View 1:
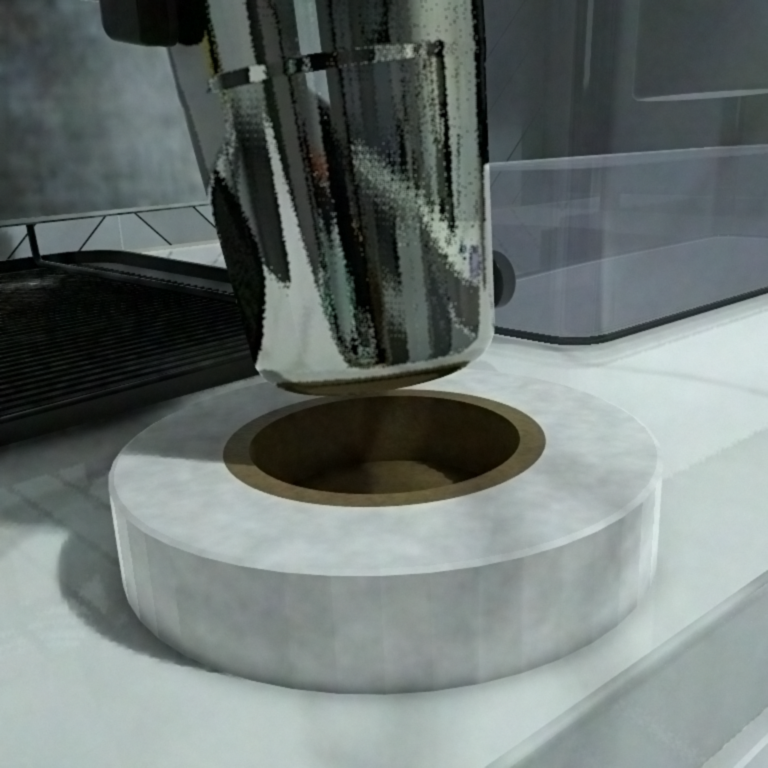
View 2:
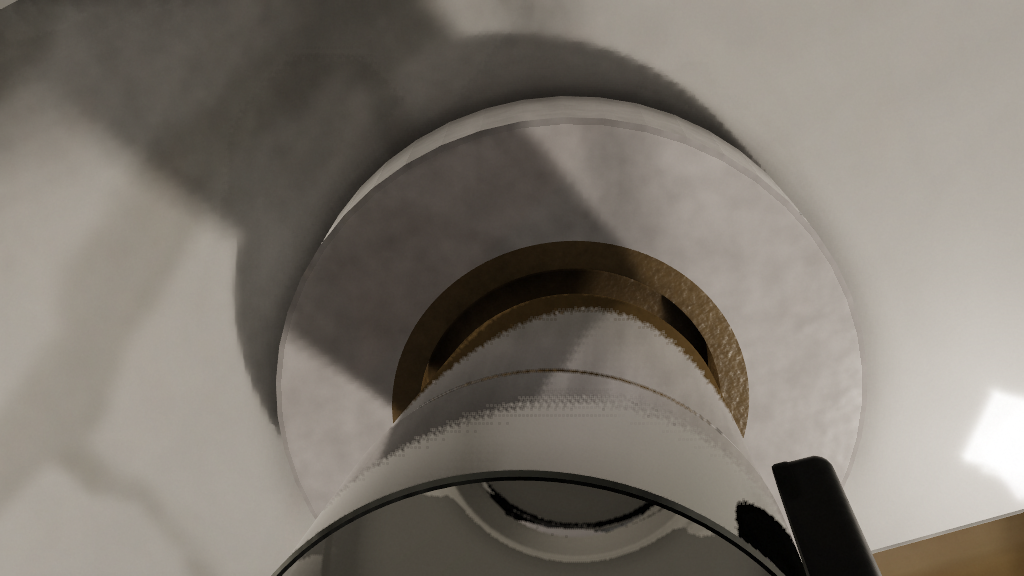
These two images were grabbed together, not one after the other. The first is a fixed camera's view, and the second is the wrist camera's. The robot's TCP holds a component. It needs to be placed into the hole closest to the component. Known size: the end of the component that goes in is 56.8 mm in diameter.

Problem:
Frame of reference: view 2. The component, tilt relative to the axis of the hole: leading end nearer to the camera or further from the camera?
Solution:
further
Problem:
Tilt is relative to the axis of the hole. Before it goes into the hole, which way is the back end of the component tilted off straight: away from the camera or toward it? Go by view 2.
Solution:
The back end is tilted 4.7° toward the camera.
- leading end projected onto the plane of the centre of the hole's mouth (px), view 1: (381, 430)
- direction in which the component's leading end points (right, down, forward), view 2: [0.10, -0.27, 0.96]
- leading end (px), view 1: (378, 369)
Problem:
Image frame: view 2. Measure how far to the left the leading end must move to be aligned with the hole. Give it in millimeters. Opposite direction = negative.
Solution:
1
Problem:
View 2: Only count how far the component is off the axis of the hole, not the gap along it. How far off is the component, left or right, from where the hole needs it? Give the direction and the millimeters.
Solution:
1 mm right
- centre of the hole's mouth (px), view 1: (384, 437)
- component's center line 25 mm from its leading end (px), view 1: (362, 258)
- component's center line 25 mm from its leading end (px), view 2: (569, 480)
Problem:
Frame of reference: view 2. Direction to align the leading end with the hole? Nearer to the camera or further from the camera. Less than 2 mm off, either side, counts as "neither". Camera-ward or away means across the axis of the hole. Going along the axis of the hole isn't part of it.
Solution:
further
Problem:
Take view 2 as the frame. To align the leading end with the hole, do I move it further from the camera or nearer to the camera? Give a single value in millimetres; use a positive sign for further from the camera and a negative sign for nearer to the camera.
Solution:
5
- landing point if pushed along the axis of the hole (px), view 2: (574, 389)
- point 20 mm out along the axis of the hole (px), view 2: (572, 458)
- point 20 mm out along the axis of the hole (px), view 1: (380, 351)
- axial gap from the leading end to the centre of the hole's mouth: 15 mm
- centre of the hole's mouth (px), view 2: (569, 410)
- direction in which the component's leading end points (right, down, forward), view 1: [0.14, 0.96, 0.24]
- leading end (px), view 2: (576, 423)
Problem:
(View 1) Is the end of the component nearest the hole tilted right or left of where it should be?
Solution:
right
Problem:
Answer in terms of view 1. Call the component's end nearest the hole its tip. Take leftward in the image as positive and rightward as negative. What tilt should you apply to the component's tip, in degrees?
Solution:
5.6°
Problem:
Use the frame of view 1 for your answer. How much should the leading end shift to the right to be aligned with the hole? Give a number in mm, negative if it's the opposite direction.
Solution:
1
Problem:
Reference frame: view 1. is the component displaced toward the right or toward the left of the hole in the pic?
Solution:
toward the left
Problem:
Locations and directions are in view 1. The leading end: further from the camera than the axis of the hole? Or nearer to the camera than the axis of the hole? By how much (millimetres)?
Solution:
5 mm further
